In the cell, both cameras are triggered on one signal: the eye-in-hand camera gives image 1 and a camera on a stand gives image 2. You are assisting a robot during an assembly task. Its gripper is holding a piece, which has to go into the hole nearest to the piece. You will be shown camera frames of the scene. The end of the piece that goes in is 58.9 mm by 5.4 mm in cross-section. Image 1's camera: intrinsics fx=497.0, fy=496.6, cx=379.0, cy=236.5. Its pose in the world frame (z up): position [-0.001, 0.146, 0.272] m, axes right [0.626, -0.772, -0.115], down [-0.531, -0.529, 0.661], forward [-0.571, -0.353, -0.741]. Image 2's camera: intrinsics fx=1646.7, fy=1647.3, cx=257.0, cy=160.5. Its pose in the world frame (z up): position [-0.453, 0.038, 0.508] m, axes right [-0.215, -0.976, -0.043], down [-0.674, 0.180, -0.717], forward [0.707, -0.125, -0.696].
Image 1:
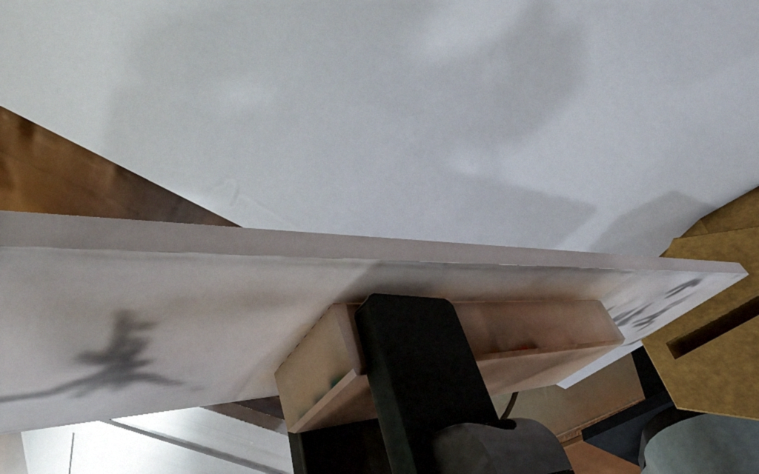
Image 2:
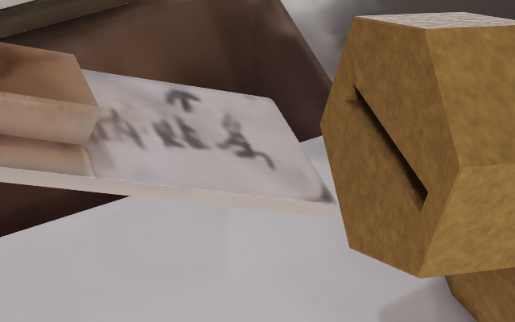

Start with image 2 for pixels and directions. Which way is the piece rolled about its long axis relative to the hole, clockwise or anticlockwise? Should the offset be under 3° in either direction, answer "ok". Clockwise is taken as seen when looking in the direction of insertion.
ok

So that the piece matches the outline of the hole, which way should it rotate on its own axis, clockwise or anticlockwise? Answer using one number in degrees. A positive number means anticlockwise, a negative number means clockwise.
-1

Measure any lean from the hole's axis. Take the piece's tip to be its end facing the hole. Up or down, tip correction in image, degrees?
Up 10°

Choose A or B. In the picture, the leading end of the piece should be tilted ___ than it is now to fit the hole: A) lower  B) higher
B

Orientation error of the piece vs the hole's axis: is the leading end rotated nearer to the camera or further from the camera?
further

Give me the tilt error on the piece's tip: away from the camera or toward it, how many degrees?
Away from the camera, 8°

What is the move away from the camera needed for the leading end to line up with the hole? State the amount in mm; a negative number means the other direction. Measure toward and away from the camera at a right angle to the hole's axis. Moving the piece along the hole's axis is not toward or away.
0
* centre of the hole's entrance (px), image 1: (728, 319)
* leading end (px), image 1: (681, 307)
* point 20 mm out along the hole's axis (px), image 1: (703, 312)
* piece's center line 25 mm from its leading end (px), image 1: (654, 308)
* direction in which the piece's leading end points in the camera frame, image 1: [0.80, 0.06, 0.60]
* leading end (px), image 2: (301, 156)
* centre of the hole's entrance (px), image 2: (384, 144)
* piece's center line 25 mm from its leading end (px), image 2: (240, 147)
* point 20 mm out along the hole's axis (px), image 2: (334, 148)
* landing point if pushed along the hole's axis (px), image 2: (385, 149)
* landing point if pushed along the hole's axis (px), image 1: (723, 319)
